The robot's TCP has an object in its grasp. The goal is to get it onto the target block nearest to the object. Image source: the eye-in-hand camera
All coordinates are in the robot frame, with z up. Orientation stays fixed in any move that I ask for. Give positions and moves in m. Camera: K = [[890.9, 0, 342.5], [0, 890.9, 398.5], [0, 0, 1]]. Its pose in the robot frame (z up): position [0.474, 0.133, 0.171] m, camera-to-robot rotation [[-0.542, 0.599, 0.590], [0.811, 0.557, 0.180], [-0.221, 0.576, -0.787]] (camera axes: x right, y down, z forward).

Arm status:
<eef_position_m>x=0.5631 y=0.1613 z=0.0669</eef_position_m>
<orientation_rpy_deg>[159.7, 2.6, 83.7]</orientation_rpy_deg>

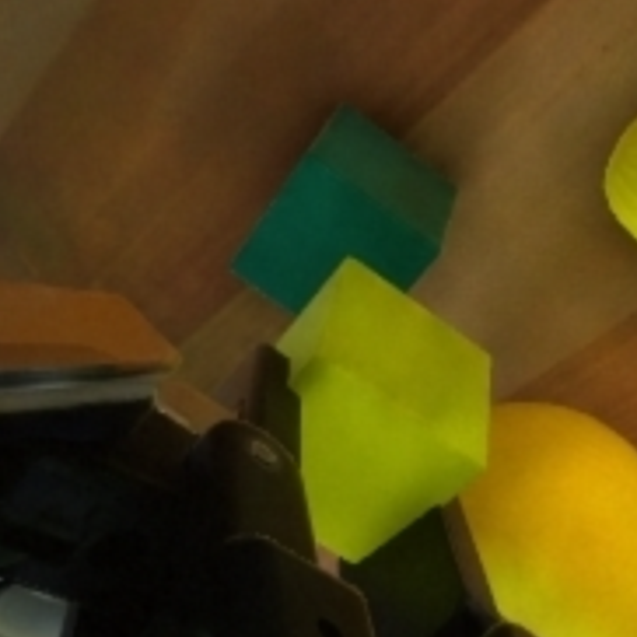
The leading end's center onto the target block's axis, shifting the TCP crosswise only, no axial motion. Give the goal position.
x=0.5624 y=0.1473 z=0.0669

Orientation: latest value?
[159.7, 2.6, 83.7]
